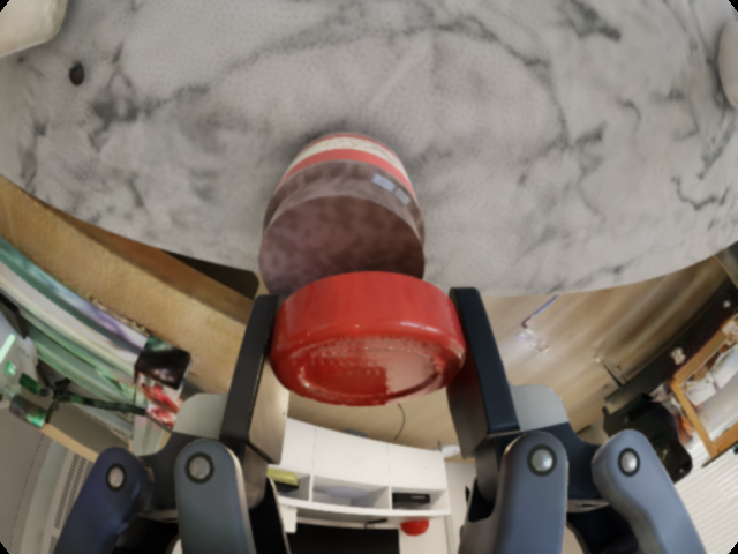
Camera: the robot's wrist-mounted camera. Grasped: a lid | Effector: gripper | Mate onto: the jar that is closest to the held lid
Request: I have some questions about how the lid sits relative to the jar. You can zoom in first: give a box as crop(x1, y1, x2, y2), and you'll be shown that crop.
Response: crop(170, 110, 520, 460)
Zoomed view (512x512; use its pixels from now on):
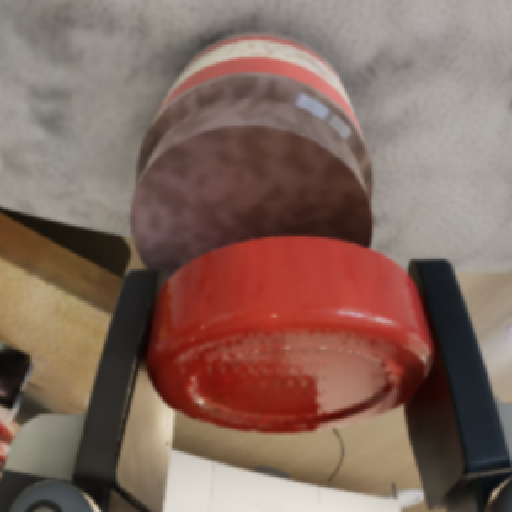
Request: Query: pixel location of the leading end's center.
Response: (287, 322)
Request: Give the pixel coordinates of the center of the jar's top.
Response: (250, 238)
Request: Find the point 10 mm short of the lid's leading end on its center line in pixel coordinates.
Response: (290, 377)
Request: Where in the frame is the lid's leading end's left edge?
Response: (157, 322)
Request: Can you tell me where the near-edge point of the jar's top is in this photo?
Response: (249, 123)
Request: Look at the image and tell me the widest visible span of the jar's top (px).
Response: 243
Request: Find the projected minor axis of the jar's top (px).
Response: 193
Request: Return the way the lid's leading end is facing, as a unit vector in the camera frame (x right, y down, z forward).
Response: [-0.04, -0.76, 0.65]
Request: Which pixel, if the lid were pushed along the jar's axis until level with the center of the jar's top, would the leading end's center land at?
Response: (287, 290)
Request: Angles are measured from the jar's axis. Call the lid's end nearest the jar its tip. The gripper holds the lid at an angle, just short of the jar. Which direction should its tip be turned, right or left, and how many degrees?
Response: Right, 2 degrees
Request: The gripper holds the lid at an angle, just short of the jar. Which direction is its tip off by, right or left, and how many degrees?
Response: Left, 2 degrees
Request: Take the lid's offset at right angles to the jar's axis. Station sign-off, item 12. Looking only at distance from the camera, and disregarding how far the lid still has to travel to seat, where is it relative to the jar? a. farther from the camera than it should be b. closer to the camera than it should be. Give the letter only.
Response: a
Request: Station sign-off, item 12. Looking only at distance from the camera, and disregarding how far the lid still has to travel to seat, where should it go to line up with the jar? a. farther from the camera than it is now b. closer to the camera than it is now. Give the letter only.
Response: b
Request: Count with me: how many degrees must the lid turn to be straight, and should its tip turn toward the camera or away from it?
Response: 10 degrees, away from the camera.
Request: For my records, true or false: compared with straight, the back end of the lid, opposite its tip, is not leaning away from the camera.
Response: False
